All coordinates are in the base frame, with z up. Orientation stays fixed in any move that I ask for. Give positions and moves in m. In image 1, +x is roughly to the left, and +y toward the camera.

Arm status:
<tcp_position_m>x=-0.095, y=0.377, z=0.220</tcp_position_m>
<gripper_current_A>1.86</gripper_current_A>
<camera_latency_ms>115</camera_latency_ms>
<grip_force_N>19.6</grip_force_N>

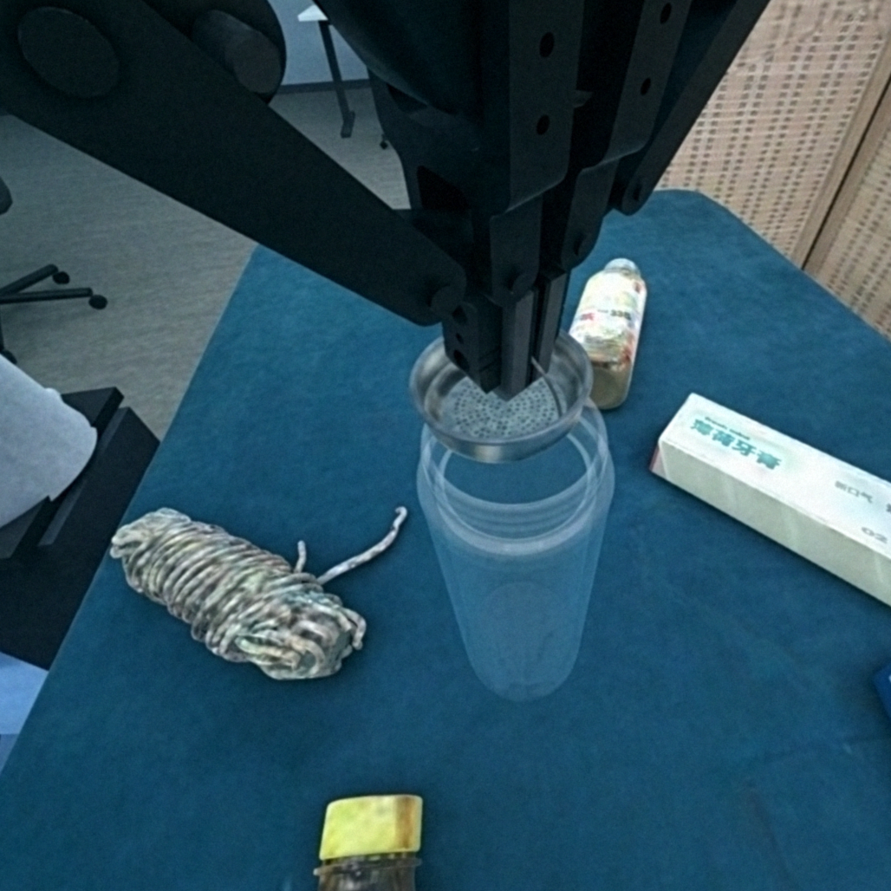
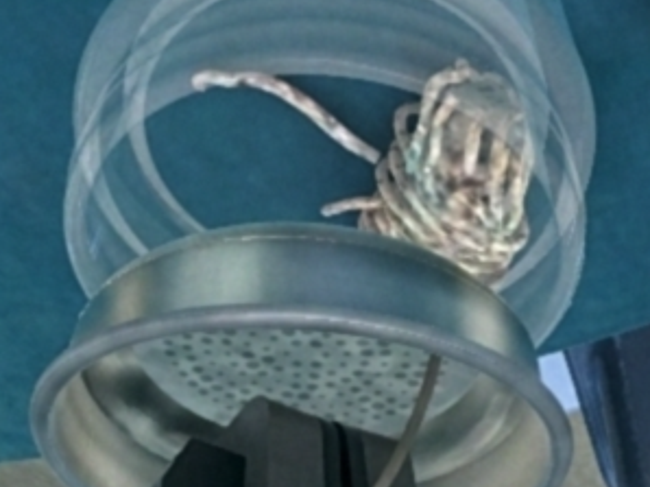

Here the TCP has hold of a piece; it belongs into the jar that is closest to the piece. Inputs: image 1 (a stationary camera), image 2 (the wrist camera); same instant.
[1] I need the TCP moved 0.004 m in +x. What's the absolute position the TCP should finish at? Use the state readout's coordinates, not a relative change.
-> x=-0.091, y=0.377, z=0.220
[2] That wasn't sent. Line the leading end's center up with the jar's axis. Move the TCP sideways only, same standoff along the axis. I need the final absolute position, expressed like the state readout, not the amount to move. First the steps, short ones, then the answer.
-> Now at x=-0.095, y=0.377, z=0.220
Move by x=-0.002, y=0.002, z=0.000
x: -0.095 - 0.002 = -0.097
y: 0.377 + 0.002 = 0.379
z: 0.220 + 0.000 = 0.220
So: x=-0.097, y=0.379, z=0.220
